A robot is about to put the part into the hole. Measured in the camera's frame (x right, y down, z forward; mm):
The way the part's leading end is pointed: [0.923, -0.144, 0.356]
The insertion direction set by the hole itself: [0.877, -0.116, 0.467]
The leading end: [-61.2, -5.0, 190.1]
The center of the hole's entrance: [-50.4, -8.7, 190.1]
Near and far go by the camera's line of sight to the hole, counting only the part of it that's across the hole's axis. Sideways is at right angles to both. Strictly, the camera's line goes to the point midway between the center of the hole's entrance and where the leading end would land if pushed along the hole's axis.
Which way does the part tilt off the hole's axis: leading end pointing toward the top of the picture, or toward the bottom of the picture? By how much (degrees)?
up, 2 degrees
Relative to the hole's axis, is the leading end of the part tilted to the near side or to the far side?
near side
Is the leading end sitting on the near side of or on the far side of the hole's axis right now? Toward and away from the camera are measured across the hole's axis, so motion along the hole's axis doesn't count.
far side
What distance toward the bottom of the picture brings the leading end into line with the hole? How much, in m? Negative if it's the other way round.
-0.003
